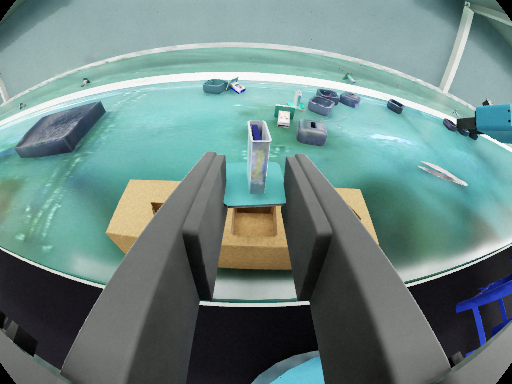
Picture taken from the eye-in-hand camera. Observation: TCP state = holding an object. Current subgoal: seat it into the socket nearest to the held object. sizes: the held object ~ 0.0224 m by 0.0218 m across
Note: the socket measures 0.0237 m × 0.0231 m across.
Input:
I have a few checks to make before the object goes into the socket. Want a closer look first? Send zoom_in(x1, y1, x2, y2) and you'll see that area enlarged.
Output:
zoom_in(130, 70, 390, 330)
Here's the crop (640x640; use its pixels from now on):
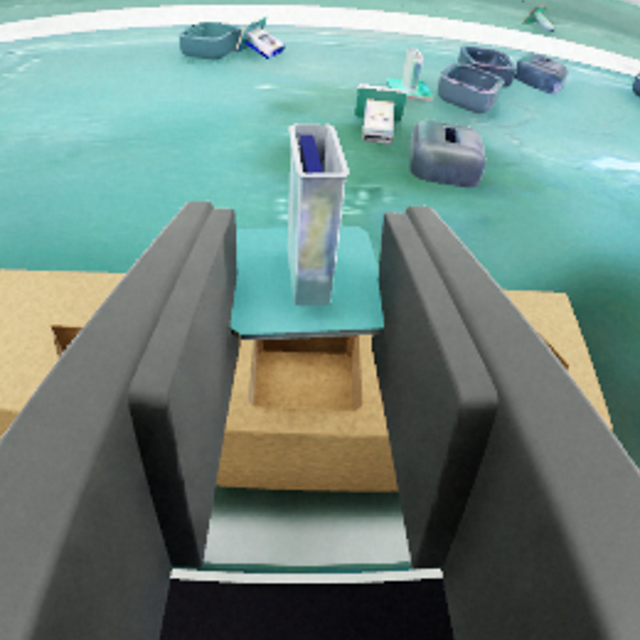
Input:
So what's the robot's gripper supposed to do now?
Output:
Tilt the object's top 4.1° closer to the camera, pivoting on its lower end. Turn it 6.6° clockwise, as seen from its top. Shift the object 1.1 mm right and 10.3 mm farther from the camera. Then push it straight in.
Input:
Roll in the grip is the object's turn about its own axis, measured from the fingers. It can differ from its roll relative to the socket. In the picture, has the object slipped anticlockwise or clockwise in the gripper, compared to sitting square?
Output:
anticlockwise
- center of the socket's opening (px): (306,360)
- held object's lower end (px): (305,286)
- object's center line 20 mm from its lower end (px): (313,168)
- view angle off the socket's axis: 34.6°
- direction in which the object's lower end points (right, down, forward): [-0.05, 0.71, 0.70]
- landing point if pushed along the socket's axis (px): (297,402)
